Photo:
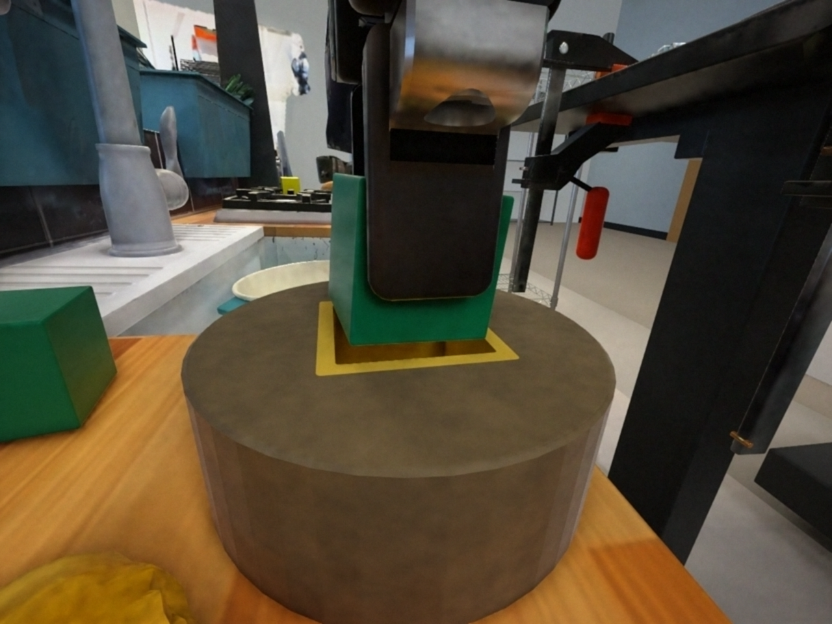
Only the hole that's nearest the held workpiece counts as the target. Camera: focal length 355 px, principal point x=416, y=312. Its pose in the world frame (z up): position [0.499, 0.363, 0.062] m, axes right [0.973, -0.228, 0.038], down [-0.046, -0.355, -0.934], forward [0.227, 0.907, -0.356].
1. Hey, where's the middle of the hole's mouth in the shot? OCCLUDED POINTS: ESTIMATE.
x=404, y=325
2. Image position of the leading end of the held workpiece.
x=400, y=315
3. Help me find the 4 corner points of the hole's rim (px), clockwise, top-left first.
x=332, y=305, x=448, y=300, x=497, y=352, x=335, y=365
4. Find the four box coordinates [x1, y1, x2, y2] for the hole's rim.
[332, 300, 497, 365]
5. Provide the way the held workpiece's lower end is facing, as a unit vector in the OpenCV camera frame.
[-0.12, 0.93, 0.34]
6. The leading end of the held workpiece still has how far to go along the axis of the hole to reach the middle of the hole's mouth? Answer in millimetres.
1.7 mm
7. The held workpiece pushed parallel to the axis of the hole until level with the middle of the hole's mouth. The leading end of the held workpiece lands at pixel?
x=400, y=322
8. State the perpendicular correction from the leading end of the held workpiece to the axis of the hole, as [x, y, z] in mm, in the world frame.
[0.6, -1.8, 0.0]
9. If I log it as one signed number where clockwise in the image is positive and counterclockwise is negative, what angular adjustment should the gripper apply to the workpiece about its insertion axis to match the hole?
7°
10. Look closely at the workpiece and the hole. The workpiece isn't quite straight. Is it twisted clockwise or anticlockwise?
anticlockwise
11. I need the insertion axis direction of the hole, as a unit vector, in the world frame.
[0.00, 0.00, -1.00]
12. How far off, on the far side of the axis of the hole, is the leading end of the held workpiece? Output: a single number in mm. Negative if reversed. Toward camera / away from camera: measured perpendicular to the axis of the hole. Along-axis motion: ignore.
1.6
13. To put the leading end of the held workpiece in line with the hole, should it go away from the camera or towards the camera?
towards
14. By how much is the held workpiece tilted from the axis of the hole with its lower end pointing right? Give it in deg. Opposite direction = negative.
-5
